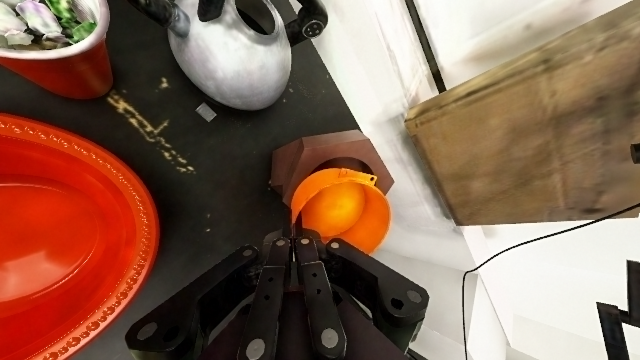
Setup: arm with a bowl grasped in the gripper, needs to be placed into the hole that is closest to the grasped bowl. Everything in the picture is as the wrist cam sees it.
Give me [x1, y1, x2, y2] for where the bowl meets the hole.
[240, 100, 450, 310]
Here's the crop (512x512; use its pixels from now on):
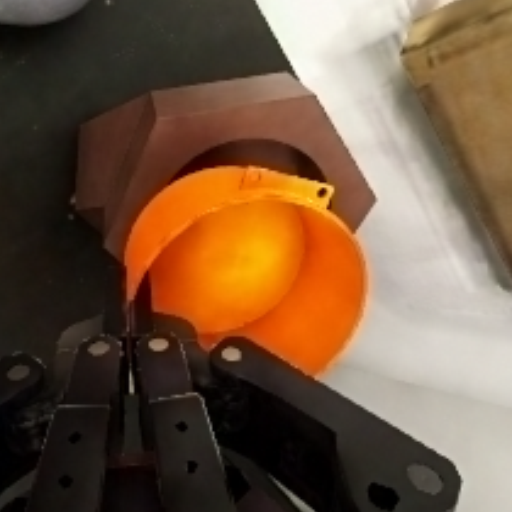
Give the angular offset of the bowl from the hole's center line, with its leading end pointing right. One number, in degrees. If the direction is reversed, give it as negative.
-6.1
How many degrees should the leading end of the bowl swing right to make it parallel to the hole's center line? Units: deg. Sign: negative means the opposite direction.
6.1
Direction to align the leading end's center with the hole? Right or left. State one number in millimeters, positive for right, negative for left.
15.7
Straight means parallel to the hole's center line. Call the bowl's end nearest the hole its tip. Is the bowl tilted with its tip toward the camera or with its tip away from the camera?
It's tilted 6.4° with its tip away from the camera.
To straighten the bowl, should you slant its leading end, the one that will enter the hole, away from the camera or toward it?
toward
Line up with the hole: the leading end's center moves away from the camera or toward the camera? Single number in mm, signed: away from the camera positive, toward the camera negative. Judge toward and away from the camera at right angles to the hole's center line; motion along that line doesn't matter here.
8.9
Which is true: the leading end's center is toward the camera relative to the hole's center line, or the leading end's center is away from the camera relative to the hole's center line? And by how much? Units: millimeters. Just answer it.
Toward, 8.9 mm
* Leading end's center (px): (218, 254)
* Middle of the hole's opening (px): (244, 223)
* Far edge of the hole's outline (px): (267, 286)
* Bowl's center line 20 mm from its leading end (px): (232, 279)
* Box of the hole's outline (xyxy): [154, 138, 331, 293]
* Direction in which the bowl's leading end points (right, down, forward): [-0.21, -0.35, 0.91]
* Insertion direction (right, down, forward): [-0.15, -0.48, 0.86]
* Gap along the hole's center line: 26.6 mm
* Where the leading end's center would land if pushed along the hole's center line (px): (207, 220)
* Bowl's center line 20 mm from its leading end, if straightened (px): (229, 285)
